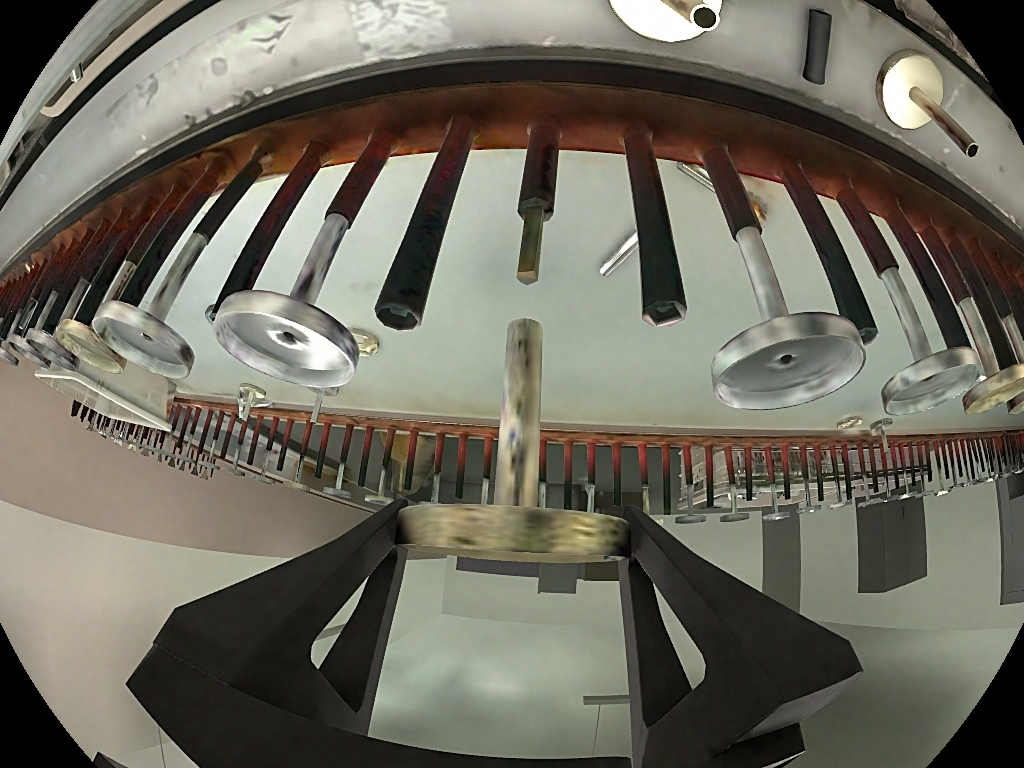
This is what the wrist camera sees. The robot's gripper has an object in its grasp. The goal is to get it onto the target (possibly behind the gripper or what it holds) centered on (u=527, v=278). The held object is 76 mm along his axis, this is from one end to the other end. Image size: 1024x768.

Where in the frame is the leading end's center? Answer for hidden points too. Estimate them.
(525, 329)
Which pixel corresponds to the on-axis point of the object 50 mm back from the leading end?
(517, 468)
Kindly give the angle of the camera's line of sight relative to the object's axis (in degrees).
54.1°
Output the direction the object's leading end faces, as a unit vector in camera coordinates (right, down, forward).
[0.06, -0.88, 0.47]
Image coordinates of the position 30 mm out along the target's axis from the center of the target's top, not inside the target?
(522, 347)
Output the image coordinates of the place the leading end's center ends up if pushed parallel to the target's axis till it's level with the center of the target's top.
(528, 281)
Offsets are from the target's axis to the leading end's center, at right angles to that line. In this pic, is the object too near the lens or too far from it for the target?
Too far
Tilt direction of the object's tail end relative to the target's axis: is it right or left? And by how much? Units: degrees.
right, 1.1°
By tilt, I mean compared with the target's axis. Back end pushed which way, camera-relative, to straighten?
Away from the camera.
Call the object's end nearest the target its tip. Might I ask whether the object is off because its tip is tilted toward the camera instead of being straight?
No
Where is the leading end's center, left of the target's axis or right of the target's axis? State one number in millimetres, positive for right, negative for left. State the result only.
0.6
